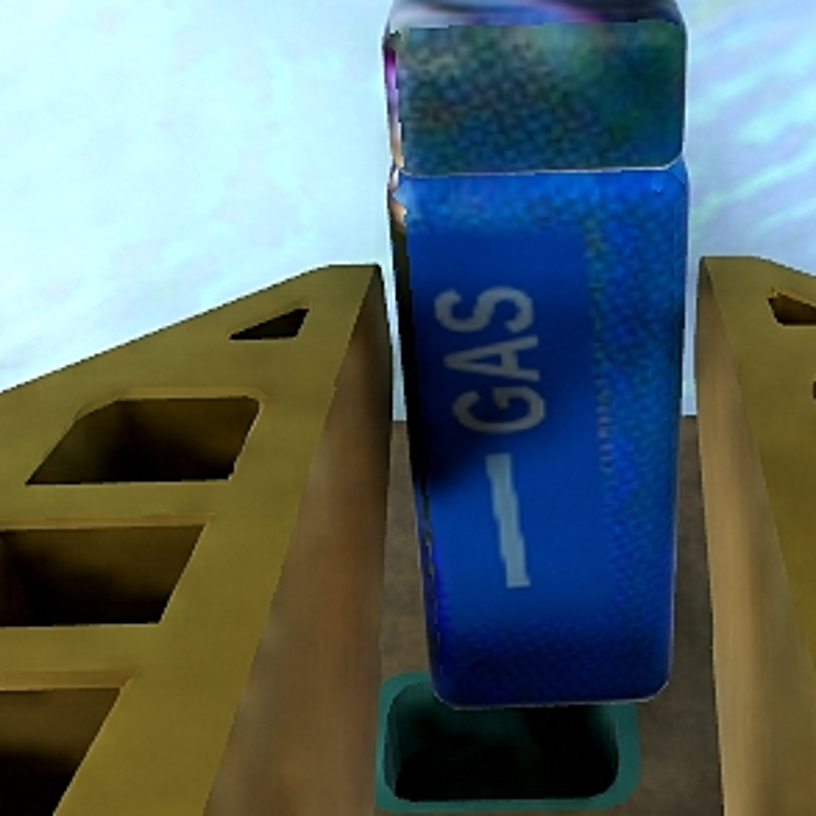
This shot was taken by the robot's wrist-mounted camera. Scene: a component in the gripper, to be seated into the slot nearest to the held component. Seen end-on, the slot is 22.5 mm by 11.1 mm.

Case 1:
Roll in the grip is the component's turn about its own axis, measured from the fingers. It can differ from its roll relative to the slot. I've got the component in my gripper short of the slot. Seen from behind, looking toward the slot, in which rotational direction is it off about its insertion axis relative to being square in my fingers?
Counter-clockwise

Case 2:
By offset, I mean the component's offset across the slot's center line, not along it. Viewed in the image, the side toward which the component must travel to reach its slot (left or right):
Left

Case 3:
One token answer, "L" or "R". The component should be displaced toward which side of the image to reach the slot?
L

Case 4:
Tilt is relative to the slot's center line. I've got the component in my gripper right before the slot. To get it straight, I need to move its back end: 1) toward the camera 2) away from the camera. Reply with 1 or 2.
1
